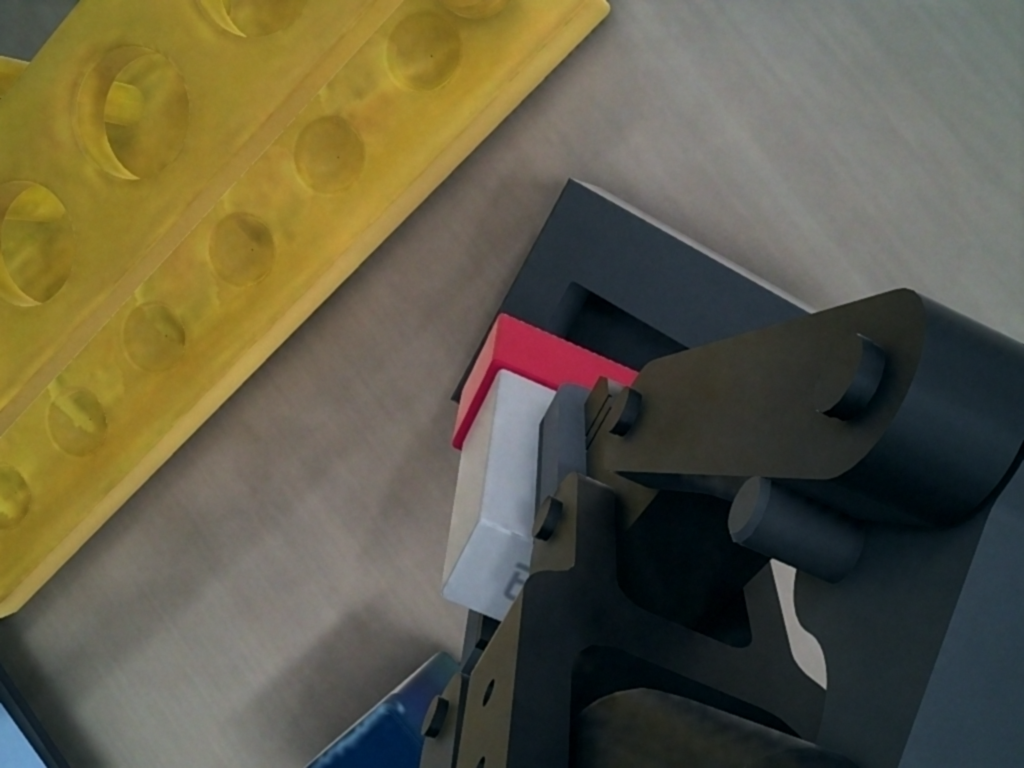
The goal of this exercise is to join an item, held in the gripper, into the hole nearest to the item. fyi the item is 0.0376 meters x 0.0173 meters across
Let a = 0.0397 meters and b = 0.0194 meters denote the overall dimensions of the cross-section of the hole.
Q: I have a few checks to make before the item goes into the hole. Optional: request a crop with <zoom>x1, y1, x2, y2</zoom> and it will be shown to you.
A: <zoom>350, 110, 860, 620</zoom>
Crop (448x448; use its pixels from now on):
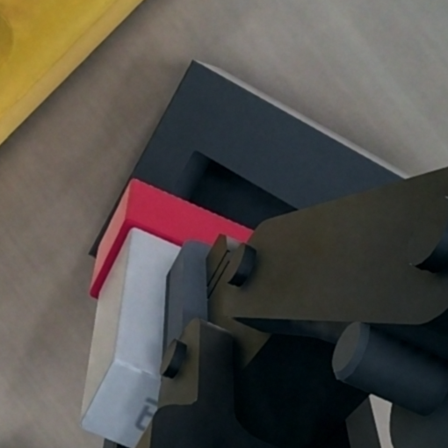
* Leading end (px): (199, 249)
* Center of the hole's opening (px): (248, 229)
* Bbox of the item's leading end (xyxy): [97, 176, 301, 318]
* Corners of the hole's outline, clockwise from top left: (194, 149), (347, 238), (302, 311), (154, 221)
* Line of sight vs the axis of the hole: 11.6°
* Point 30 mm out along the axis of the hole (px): (220, 243)
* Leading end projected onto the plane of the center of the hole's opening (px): (225, 236)
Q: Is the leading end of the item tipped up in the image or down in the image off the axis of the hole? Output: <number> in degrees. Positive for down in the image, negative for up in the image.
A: -18.3
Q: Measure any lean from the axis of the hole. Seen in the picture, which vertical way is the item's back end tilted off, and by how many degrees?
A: Down, 18.3°
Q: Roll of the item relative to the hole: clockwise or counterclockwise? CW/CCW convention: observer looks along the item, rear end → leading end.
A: Counterclockwise
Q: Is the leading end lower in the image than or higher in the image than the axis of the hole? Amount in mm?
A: Lower, 1.8 mm
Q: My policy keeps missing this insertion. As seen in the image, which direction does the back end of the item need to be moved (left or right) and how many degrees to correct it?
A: Left, 13.2 degrees
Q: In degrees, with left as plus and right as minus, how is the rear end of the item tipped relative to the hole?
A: -13.2°
